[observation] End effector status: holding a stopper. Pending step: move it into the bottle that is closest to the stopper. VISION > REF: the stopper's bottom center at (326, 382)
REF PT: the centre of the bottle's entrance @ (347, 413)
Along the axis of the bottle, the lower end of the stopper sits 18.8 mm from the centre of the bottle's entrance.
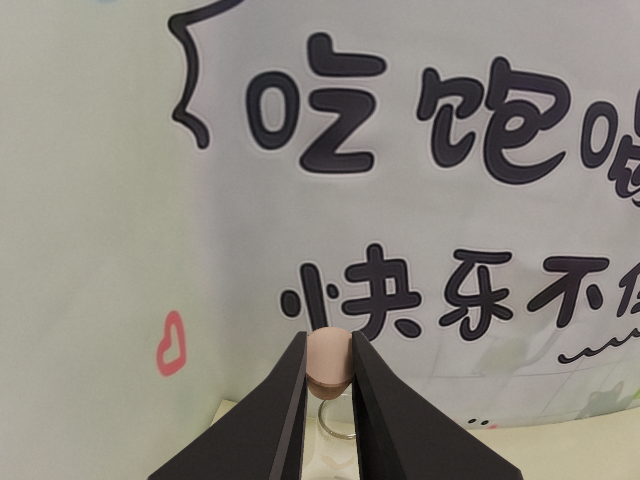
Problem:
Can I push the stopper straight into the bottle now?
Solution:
Not yet. Tilt the stopper's upper end 3 deg to the left and 19 deg further from the camera, pivoting on its bottom. Move the stopper 11.3 mm to the right and 3.3 mm nearer to the camera. Then guide it straight in.
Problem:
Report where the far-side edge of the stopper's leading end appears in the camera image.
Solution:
(329, 365)
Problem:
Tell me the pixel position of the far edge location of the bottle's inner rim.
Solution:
(349, 394)
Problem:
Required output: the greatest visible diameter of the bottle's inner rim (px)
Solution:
47
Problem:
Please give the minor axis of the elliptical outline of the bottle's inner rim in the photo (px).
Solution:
38
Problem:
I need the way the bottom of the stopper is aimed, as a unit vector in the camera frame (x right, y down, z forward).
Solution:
[-0.03, 0.68, 0.74]
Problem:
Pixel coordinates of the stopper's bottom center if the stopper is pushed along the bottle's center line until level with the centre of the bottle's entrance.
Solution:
(324, 404)
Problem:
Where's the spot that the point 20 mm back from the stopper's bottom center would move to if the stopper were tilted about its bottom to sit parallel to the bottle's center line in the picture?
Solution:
(329, 353)
